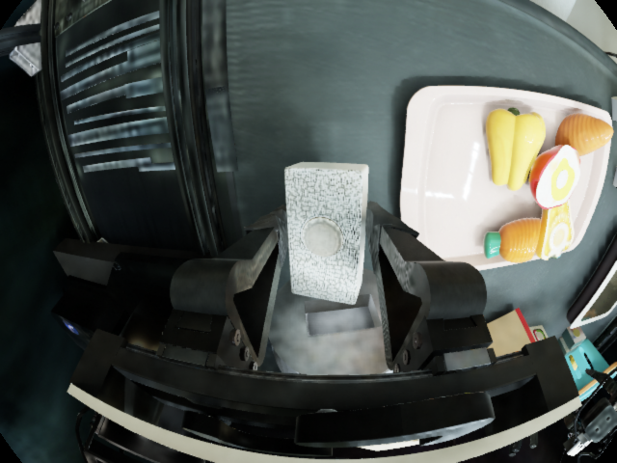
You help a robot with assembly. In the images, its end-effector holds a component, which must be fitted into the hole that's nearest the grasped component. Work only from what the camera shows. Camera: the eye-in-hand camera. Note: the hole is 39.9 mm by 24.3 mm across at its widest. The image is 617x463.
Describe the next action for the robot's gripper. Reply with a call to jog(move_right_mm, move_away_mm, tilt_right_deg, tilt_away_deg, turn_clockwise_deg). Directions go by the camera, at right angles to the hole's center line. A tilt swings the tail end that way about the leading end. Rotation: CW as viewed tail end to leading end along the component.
jog(8.8, -12.4, 0, -11, -25)
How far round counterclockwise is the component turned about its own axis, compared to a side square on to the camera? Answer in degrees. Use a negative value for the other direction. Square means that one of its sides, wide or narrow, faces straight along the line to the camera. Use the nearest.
-15
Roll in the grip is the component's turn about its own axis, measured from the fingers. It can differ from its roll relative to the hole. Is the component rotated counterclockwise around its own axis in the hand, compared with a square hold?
no
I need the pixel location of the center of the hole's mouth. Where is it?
[341, 313]
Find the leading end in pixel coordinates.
[327, 289]
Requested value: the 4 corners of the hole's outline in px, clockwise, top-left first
[304, 301], [370, 293], [382, 326], [307, 336]
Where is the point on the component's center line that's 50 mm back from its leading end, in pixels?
[328, 204]
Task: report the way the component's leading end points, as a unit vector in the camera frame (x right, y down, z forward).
[0.02, 0.92, 0.39]
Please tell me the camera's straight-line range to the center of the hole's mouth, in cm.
14.3 cm
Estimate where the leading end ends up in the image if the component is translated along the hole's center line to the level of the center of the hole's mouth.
[327, 296]
